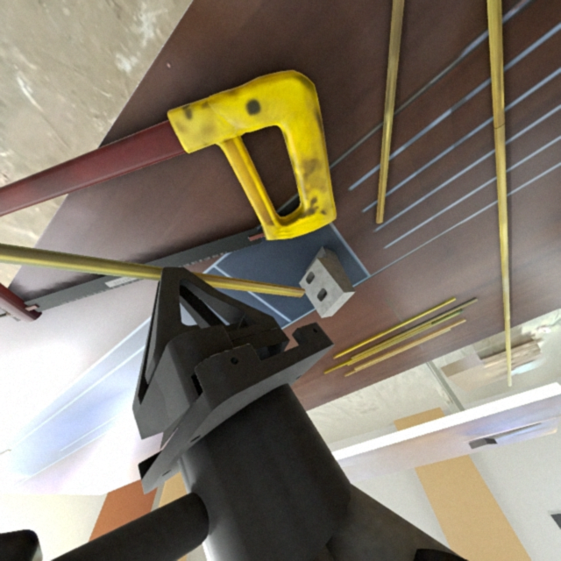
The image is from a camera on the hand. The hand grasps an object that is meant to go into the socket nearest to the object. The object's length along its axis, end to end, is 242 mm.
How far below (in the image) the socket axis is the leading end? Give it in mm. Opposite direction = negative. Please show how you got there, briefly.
Leading end at [302, 293], socket at [321, 294]
Gap along the axis ≈ 33.2 mm
Pushed straight in, it lands at [323, 291]
Its miss has a component of 3.2 px toward the top of the picture
Scale that way ≈ 0.89 px/mm
Offset = 3.2 / 0.89 = 3.6 mm
=> -3.6
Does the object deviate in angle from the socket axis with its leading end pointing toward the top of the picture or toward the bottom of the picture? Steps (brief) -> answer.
Leading end at [302, 293]
50 mm back along its center line: [261, 287]
If it were straight, that would be at [261, 296]
The difference has a component of 8.5 px toward the top of the picture
At about 1.13 px/mm, that's 8.5 / 1.13 = 7.5 mm
Its tail end leans asin(7.5 / 50) = 9° that way, so its leading end points toward the bottom of the picture
=> Down
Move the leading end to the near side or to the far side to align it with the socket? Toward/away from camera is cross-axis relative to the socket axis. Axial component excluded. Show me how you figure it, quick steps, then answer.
Leading end at [302, 293], socket at [321, 294]
Gap along the axis ≈ 33.2 mm
Pushed straight in, it lands at [323, 291]
Its miss has a component of 2.3 px to the near side
Scale that way ≈ 0.68 px/mm
Offset = 2.3 / 0.68 = 3.4 mm
=> Far side
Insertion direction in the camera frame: [0.79, -0.02, 0.61]
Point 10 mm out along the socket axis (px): [315, 295]
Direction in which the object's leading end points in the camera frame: [0.79, 0.13, 0.61]
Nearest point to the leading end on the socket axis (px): [300, 296]
